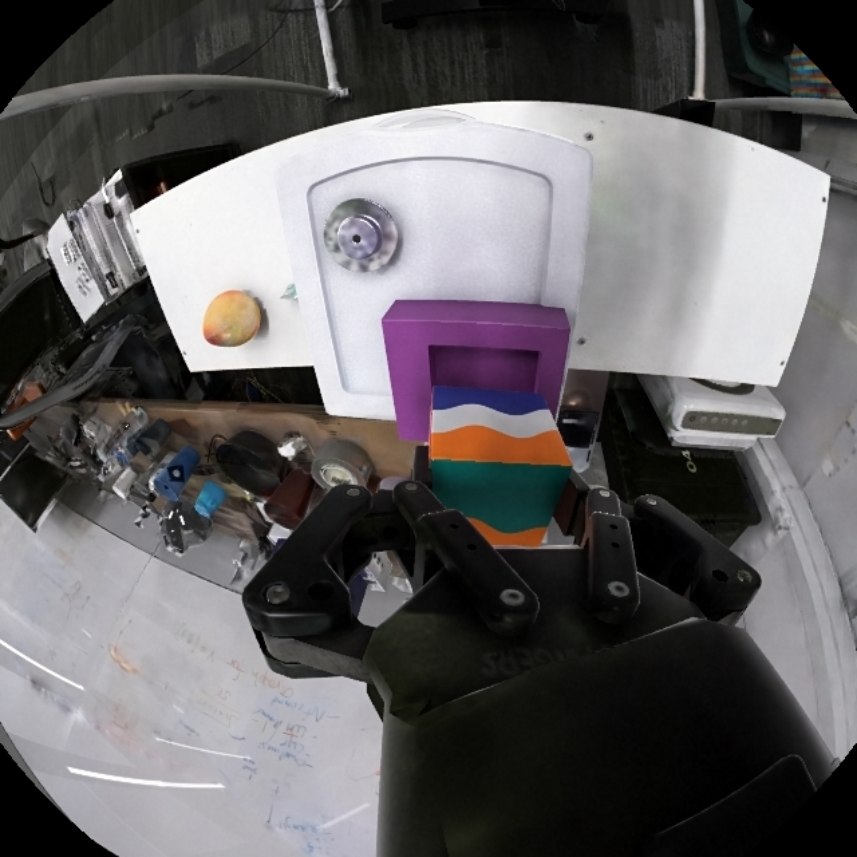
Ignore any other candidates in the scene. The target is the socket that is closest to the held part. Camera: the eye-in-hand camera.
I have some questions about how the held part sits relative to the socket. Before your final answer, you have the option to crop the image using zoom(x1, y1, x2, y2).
zoom(390, 320, 670, 600)
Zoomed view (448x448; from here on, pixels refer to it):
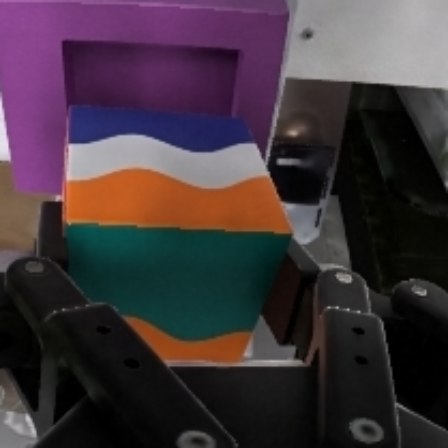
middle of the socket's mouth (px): [150, 118]
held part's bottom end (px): [147, 182]
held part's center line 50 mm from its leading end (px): [162, 290]
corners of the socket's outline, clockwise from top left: [61, 39], [244, 49], [225, 188], [71, 175]
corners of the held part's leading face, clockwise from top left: [68, 103], [245, 116], [210, 248], [58, 240]
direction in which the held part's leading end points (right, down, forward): [0.03, -0.58, 0.82]
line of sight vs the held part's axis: 37 degrees
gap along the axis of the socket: 27.4 mm
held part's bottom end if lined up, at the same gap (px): [143, 166]
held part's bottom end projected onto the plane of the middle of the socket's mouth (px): [153, 133]
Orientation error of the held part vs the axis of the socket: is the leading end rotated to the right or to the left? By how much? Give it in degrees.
left, 9 degrees
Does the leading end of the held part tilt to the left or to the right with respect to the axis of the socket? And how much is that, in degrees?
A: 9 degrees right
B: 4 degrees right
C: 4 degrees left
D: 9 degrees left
D
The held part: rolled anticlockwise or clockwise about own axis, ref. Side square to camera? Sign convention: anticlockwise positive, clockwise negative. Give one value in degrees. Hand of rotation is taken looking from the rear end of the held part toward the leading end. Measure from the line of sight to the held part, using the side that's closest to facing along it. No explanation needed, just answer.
-15
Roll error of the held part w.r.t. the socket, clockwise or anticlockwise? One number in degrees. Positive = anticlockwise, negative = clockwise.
-6
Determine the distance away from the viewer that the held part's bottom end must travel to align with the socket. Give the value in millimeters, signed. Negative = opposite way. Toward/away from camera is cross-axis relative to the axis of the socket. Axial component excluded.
-6.8
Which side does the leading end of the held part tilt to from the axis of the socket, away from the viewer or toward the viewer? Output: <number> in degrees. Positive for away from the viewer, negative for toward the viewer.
7
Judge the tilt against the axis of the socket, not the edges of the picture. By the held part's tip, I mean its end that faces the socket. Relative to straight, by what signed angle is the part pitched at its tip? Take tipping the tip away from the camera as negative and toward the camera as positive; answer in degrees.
-7°
